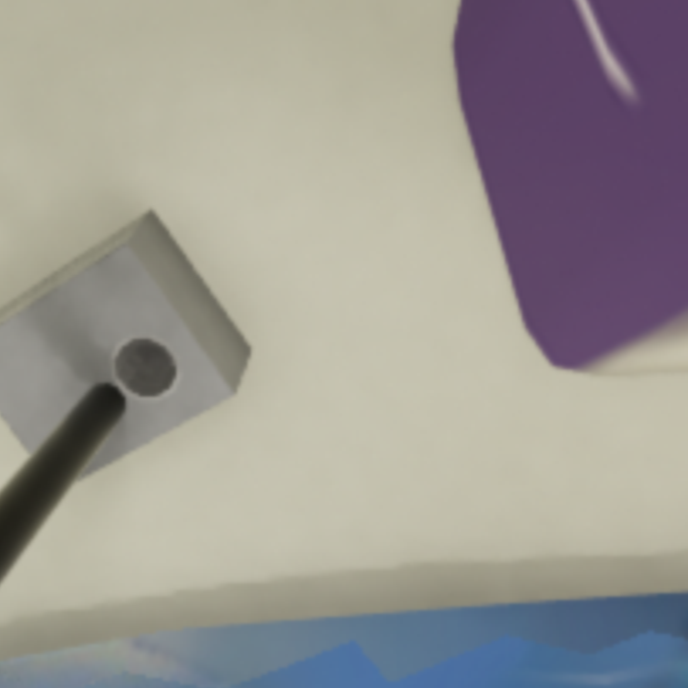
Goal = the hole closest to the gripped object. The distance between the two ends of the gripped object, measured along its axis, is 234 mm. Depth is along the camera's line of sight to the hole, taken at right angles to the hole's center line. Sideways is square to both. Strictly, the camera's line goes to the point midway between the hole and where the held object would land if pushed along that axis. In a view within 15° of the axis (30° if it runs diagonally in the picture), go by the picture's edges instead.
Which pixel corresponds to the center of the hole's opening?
[145, 368]
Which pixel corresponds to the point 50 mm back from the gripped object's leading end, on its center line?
[40, 483]
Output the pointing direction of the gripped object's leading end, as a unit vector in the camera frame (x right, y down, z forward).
[0.27, -0.17, 0.95]
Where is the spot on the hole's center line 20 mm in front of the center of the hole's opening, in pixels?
[123, 408]
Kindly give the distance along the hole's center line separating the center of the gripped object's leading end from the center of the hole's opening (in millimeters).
11 mm
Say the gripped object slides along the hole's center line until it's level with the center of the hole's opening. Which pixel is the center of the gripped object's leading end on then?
[118, 381]
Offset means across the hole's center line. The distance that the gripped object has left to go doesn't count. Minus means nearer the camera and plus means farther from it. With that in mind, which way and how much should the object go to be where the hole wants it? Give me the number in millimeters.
-6 mm
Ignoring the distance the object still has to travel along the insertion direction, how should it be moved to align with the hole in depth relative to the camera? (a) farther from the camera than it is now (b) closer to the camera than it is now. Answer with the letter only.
b
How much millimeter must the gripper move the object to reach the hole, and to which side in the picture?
3 mm to the right
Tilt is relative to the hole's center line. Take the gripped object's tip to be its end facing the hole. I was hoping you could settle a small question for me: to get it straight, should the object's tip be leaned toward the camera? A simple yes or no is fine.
Yes
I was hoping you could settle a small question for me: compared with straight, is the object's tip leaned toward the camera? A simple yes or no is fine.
No
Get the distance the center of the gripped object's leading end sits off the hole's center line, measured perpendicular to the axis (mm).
7 mm
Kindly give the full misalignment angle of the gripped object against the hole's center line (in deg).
10°
